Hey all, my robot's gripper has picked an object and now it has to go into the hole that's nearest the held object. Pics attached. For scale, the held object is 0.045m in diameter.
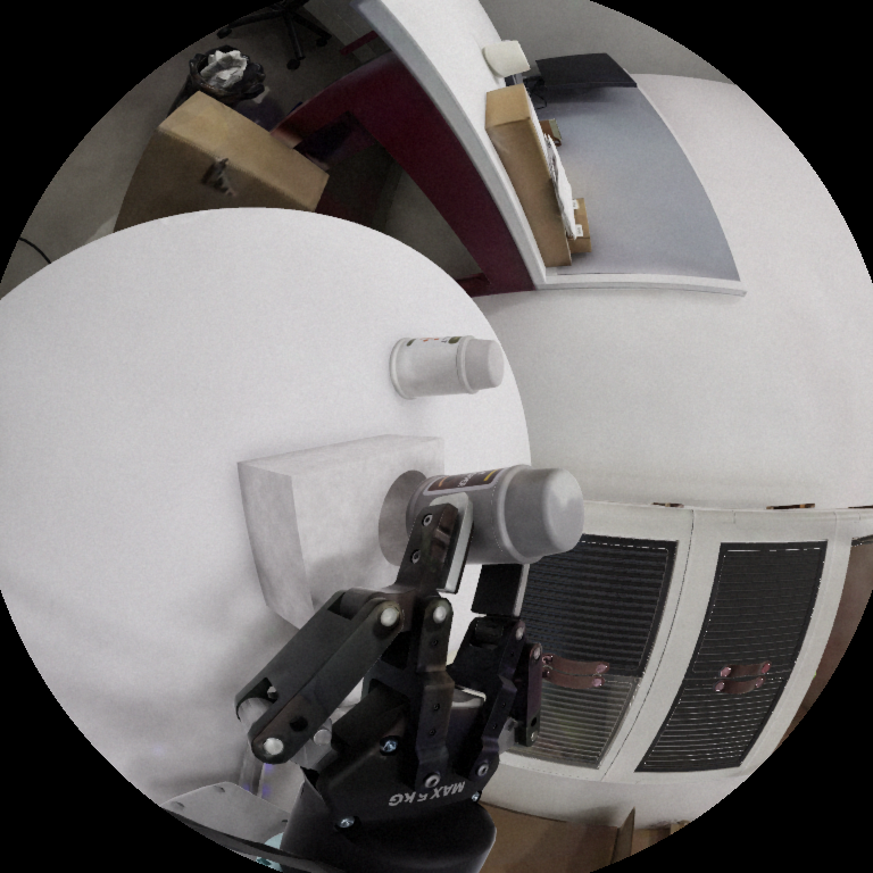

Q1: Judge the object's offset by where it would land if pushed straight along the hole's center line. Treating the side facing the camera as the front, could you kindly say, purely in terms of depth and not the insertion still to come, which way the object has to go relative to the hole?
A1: Toward the front

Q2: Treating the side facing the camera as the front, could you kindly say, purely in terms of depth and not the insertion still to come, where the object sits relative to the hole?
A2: Behind it

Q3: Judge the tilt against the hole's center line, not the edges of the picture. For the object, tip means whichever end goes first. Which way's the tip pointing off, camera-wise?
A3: Away from the camera.

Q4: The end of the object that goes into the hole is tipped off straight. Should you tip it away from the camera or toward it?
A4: toward

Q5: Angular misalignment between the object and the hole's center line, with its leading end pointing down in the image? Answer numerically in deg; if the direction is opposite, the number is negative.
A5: 7.8

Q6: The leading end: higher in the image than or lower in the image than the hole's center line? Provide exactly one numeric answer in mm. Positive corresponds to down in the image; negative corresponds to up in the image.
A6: -2.3
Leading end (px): (442,520)
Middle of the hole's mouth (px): (409,518)
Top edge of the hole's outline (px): (419,471)
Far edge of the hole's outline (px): (431,523)
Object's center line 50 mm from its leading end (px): (528,516)
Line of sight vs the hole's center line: 58.3 deg
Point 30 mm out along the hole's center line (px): (463,529)
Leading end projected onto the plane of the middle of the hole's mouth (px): (412,514)
